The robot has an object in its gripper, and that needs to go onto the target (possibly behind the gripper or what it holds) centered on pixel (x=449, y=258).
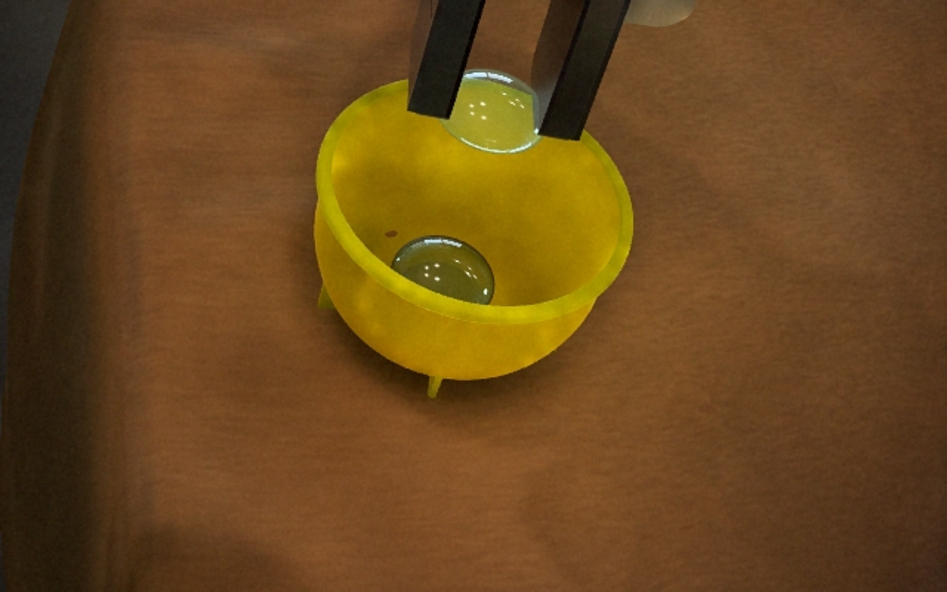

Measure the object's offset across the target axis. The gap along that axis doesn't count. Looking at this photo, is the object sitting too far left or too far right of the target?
It's sitting too far left.
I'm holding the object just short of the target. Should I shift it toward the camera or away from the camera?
I should shift it toward the camera.
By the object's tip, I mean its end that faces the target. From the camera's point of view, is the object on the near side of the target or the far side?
The far side.
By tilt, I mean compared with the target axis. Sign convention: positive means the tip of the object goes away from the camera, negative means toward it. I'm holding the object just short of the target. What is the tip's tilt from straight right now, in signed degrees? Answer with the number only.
-5
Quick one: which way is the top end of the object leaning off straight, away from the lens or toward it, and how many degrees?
Away from the lens, 5°
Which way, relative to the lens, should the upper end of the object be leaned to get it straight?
Toward the lens
